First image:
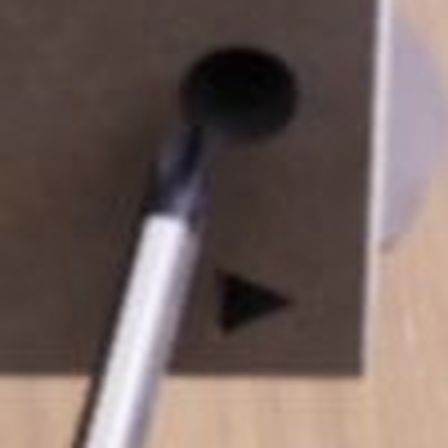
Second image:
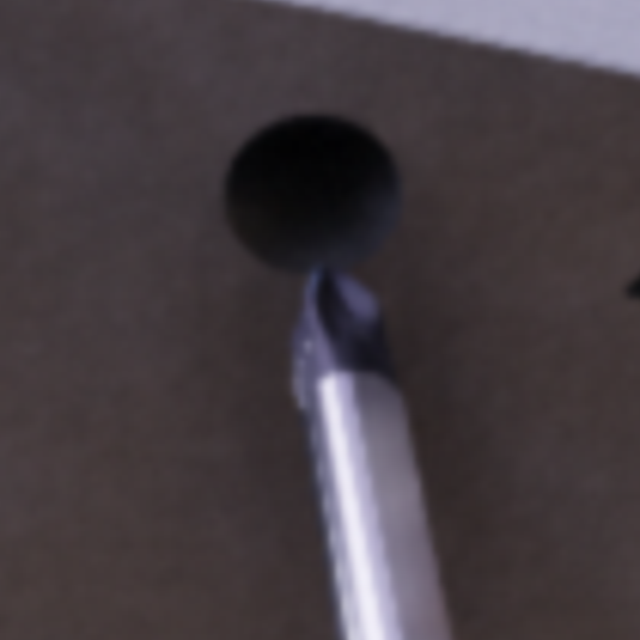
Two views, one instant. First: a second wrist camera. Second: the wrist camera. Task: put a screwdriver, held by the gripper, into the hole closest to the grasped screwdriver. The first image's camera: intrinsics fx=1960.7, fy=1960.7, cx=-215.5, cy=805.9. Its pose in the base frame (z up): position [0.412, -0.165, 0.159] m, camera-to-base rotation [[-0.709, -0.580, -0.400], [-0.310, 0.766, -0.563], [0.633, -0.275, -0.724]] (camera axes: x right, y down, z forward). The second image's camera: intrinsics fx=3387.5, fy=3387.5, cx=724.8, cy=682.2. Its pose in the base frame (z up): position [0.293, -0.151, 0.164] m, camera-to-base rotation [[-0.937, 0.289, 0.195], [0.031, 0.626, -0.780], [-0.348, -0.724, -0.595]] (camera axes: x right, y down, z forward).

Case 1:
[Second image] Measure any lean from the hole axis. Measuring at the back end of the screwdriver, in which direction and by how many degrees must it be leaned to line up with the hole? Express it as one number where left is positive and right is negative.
+2°

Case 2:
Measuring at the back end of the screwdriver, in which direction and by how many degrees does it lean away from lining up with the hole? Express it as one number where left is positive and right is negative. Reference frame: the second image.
-2°

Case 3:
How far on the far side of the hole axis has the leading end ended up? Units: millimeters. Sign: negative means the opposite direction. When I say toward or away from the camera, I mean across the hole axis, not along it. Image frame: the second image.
+4

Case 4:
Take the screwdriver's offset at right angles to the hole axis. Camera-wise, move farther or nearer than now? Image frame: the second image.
Nearer

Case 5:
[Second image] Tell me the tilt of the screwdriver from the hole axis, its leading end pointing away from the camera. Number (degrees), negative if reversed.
-6

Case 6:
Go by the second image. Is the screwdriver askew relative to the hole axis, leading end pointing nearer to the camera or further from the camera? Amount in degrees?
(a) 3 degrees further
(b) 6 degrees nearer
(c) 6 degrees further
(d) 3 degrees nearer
b

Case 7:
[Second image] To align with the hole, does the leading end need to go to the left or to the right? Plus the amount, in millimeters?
0 mm
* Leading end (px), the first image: [193, 130]
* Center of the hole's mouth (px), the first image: [237, 97]
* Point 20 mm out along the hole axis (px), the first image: [214, 245]
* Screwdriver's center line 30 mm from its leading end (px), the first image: [126, 377]
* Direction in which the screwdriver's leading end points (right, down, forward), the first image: [0.28, -0.86, 0.43]
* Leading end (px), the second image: [326, 275]
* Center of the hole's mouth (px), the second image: [313, 196]
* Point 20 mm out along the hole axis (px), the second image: [331, 363]
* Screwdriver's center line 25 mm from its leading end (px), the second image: [372, 531]
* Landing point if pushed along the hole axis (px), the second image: [324, 255]
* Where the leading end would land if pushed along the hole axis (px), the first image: [196, 112]
